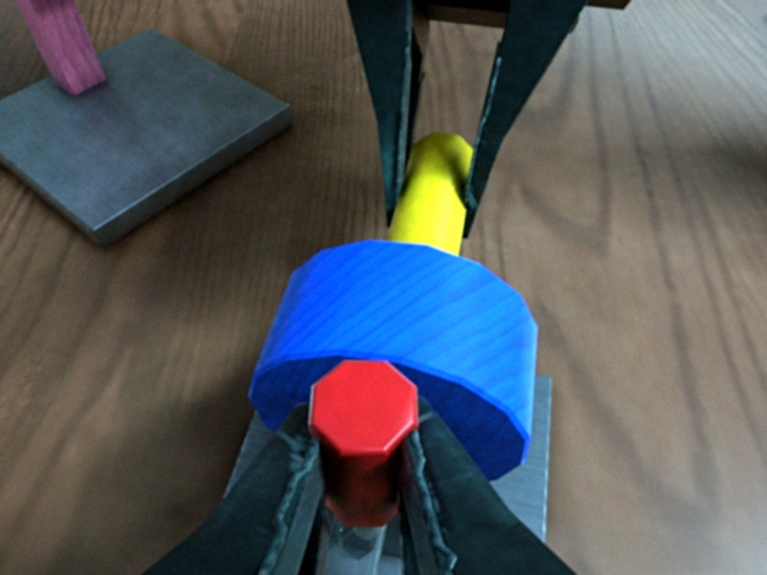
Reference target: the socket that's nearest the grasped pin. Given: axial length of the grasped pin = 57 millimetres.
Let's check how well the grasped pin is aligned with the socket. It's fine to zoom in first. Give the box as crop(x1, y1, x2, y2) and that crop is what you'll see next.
crop(300, 455, 420, 575)
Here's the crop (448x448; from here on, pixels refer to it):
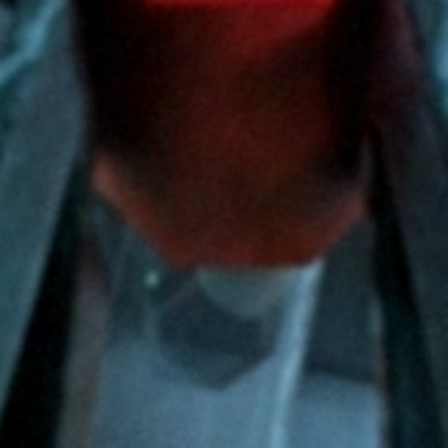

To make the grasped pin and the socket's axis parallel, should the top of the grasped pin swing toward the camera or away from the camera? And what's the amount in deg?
toward, 2°

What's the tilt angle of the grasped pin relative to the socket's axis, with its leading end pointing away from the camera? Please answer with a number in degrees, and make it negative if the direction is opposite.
-2

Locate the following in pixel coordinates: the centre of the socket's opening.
[205, 302]

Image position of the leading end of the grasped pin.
[248, 295]

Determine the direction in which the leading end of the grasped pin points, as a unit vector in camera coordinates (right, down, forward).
[-0.01, 0.64, 0.77]

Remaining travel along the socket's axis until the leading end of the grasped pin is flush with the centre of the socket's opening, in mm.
2.1 mm

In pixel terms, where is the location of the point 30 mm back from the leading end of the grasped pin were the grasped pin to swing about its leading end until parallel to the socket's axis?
[238, 109]

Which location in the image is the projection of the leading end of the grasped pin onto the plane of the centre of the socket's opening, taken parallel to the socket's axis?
[249, 305]
